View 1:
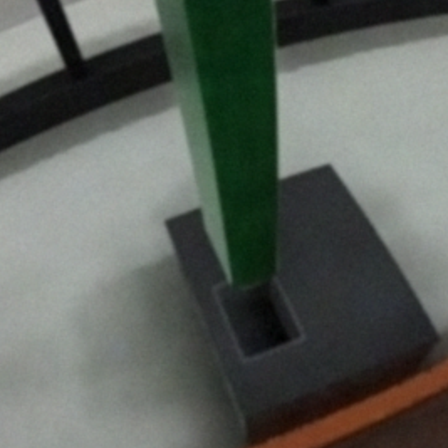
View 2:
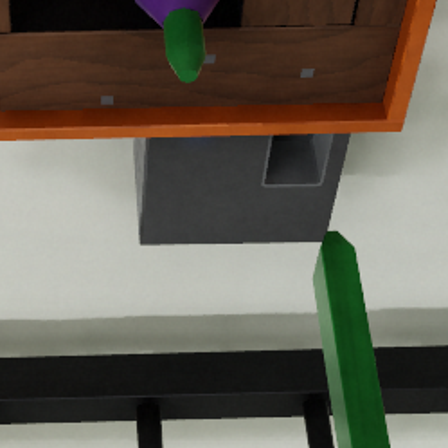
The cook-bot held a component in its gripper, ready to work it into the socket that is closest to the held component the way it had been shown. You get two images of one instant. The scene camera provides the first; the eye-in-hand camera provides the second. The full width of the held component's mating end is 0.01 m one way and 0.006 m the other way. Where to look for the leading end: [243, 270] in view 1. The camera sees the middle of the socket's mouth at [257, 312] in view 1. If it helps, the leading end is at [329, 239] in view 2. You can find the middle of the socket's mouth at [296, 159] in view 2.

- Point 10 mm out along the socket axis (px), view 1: [255, 284]
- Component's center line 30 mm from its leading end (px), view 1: [221, 86]
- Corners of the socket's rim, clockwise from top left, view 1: [214, 289], [268, 268], [302, 336], [244, 359]
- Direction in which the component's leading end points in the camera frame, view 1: [0.17, 0.42, 0.89]
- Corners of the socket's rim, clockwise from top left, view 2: [272, 134], [330, 133], [319, 183], [264, 184]
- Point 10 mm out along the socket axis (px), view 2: [303, 201]
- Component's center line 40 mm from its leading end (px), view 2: [363, 447]
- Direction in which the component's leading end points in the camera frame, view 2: [0.00, -0.77, 0.64]
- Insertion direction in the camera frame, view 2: [-0.01, -0.76, 0.65]
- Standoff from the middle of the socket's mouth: 21 mm
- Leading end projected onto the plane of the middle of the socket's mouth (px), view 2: [313, 149]
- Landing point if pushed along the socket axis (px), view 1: [249, 332]

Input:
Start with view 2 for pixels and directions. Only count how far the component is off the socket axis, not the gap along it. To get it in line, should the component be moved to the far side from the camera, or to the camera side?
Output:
To the far side from the camera, 2 mm.

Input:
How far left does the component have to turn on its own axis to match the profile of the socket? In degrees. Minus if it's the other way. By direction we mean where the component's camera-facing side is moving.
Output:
0
